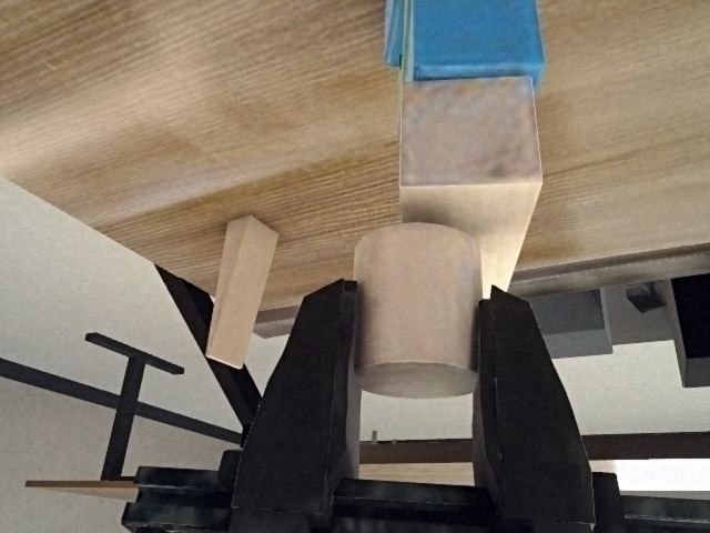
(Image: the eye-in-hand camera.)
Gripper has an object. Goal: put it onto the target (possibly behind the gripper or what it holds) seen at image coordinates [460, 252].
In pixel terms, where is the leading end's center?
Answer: x=417, y=253
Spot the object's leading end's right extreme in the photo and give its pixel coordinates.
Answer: x=480, y=252
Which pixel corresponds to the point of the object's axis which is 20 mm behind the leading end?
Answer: x=416, y=336
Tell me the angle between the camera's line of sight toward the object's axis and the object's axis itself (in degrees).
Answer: 62
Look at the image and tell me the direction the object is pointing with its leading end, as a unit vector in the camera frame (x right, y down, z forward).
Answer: [0.05, -0.90, 0.44]
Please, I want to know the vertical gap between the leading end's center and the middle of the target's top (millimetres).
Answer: 6.9
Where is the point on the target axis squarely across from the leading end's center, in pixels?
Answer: x=461, y=277
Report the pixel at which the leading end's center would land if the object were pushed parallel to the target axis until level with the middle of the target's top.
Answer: x=417, y=227
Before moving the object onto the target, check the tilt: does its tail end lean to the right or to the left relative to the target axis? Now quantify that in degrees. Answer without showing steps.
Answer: 0 degrees
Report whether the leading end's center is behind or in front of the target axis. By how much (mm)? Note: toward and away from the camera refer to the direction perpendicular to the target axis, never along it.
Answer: 13.1 mm in front
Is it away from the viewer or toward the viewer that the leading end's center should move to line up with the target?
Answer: away
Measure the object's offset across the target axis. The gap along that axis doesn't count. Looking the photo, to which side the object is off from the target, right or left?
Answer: Left
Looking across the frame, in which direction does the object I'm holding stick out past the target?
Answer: To the left.
